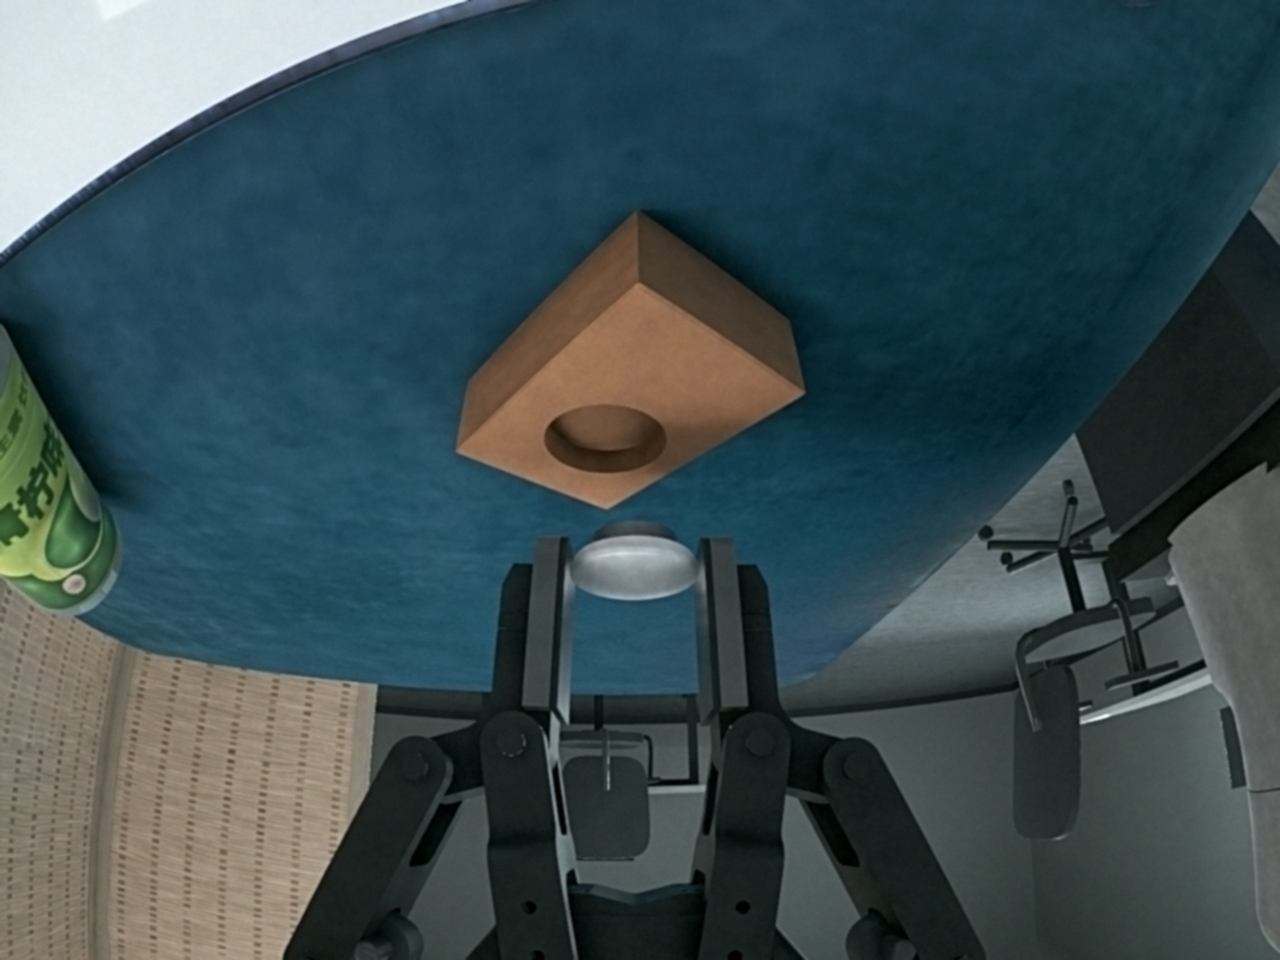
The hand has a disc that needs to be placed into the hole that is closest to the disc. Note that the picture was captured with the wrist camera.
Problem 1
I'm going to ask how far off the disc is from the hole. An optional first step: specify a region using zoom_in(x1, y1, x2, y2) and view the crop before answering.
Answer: zoom_in(480, 310, 780, 610)
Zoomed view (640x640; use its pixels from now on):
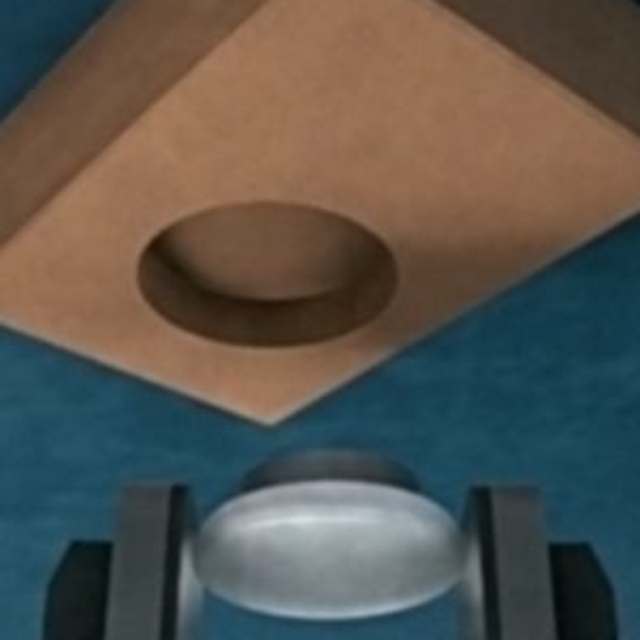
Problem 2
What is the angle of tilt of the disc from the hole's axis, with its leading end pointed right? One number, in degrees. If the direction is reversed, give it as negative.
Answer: 0
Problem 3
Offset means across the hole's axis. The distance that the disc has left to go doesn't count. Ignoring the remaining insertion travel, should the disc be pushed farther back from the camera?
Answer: No.
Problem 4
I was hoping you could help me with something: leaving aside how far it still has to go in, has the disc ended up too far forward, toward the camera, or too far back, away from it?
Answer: back
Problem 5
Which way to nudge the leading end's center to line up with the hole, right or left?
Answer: left
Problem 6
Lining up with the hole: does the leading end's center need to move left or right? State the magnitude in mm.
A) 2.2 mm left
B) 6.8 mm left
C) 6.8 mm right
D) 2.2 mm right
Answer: B
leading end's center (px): (328, 491)
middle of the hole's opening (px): (267, 280)
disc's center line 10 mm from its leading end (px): (329, 580)
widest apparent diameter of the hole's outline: 263 px
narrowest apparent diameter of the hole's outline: 147 px
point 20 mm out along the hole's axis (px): (264, 438)
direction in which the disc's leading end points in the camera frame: [-0.01, -0.86, 0.51]
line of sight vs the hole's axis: 56°
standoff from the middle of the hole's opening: 25.2 mm
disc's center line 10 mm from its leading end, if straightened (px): (329, 580)
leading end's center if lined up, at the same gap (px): (263, 483)
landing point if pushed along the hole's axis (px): (326, 290)
